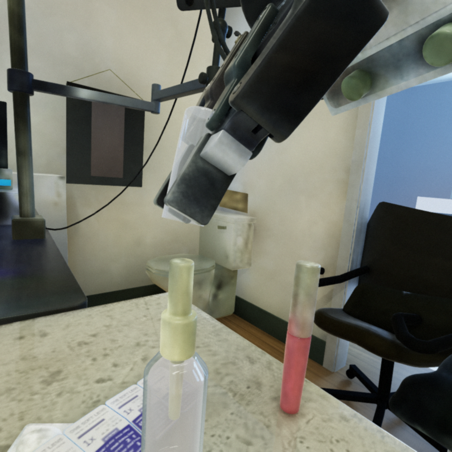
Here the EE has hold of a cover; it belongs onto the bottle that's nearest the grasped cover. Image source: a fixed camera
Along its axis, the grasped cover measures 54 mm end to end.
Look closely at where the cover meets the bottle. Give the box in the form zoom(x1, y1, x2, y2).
zoom(130, 180, 230, 280)
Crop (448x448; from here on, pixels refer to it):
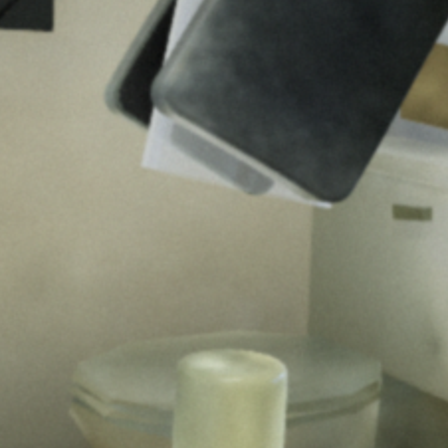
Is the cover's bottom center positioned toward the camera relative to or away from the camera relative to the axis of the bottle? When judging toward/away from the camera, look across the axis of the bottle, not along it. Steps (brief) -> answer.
Bottom at x=236, y=187, bottle at x=232, y=361
Gap along the axis ≈ 18.4 mm
Pushed straight on, it lands at x=227, y=349
Its miss has a component of 11.9 px away from the camera
Scale that way ≈ 2.44 px/mm
Offset = 11.9 / 2.44 = 4.9 mm
Answer: away
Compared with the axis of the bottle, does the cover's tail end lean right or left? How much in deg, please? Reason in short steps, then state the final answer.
Bottom at x=236, y=187
10 mm back along its center line: x=256, y=98
If it were straight, that would be at x=242, y=96
The difference has a component of 14.6 px right
At about 9.23 px/mm, that's 14.6 / 9.23 = 1.6 mm
Its tail end leans asin(1.6 / 10) = 9° that way, so its bottom points left
Answer: right, 9 deg
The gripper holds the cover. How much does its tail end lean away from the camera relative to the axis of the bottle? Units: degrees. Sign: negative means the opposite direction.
7
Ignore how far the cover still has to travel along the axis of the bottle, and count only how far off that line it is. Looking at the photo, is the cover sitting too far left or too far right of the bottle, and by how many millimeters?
Too far left, 0.7 mm
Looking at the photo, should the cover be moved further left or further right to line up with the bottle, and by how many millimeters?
Further right, 0.7 mm
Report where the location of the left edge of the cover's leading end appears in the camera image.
x=139, y=165
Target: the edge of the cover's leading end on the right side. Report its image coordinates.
x=331, y=208
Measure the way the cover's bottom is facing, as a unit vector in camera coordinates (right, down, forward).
[-0.22, 0.98, 0.01]
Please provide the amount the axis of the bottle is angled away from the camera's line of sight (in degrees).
74 deg
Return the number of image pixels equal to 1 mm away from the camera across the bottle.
2.5
